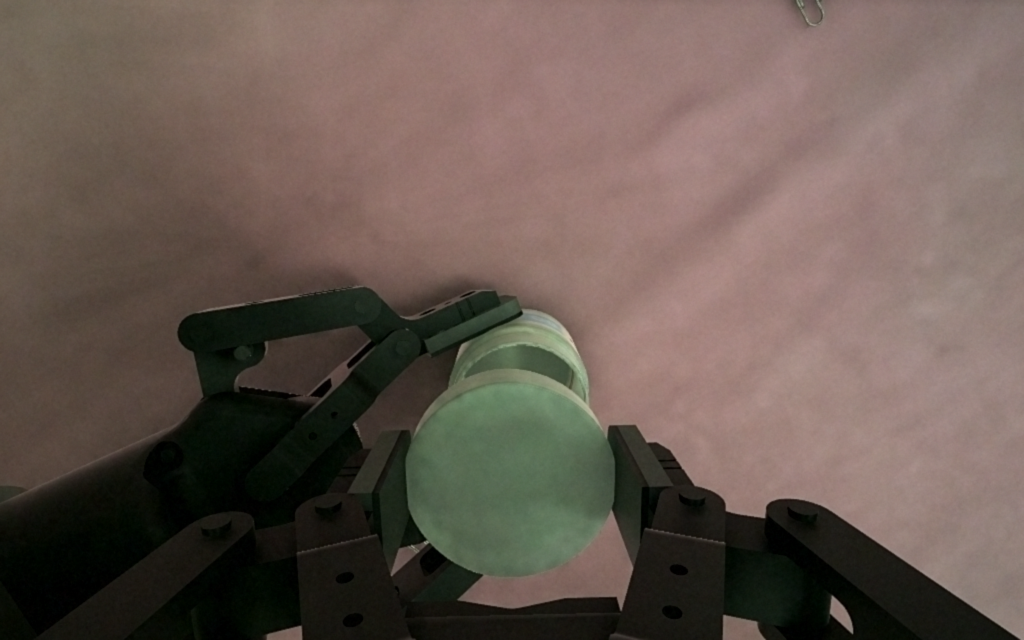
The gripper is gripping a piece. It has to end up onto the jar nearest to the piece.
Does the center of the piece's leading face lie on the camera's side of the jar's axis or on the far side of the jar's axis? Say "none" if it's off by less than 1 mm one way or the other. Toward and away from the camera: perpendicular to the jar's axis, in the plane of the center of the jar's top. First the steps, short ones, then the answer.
Leading end at (508, 461), jar at (518, 408)
Gap along the axis ≈ 29.4 mm
Pushed straight on, it lands at (508, 420)
Its miss has a component of 11.5 px away from the camera
Scale that way ≈ 2.86 px/mm
Offset = 11.5 / 2.86 = 4.0 mm
Answer: Far side
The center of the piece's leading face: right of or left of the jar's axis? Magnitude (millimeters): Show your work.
Leading end at (508, 461), jar at (518, 408)
Gap along the axis ≈ 29.4 mm
Pushed straight on, it lands at (508, 420)
Its miss has a component of 10.8 px left
Scale that way ≈ 3.05 px/mm
Offset = 10.8 / 3.05 = 3.5 mm
Answer: Left, 3.5 mm
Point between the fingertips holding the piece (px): (510, 466)
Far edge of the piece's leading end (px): (512, 549)
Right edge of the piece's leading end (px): (607, 458)
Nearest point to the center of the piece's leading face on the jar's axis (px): (521, 447)
